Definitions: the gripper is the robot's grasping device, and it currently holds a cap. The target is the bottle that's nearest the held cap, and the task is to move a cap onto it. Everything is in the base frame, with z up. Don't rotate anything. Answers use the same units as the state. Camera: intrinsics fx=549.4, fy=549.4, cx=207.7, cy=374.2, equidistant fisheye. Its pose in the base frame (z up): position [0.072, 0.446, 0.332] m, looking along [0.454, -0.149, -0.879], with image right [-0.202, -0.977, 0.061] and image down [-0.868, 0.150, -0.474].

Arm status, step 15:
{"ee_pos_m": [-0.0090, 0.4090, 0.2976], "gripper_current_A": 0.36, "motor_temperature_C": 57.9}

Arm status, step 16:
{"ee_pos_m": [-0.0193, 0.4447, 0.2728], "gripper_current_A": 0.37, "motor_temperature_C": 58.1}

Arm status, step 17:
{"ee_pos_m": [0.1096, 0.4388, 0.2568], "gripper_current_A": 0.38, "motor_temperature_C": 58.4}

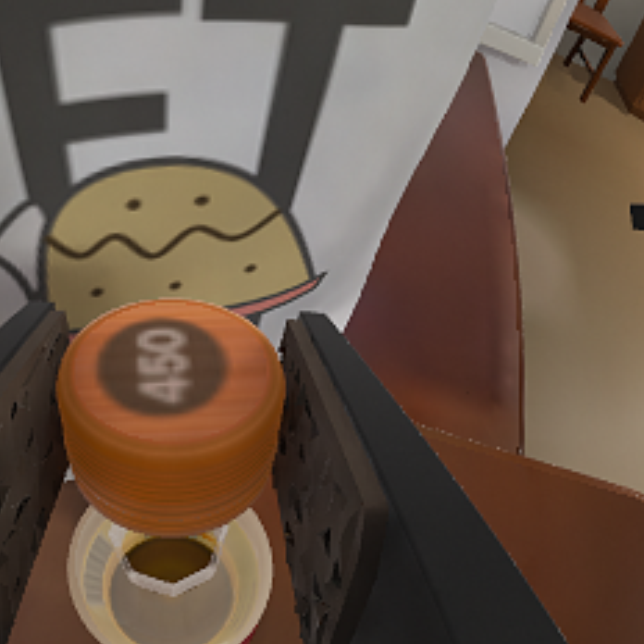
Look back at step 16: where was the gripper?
[-0.0193, 0.4447, 0.2728]

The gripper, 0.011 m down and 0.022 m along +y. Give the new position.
[0.1096, 0.4608, 0.2458]

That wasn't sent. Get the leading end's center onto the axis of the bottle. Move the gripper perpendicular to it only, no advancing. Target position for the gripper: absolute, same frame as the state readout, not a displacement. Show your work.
Now at [0.1096, 0.4388, 0.2568]
Move by [-0.0049, 0.0016, 0.0000]
x: 0.1096 - 0.0049 = 0.1047
y: 0.4388 + 0.0016 = 0.4404
z: 0.2568 + 0.0000 = 0.2568
Final answer: [0.1047, 0.4404, 0.2568]
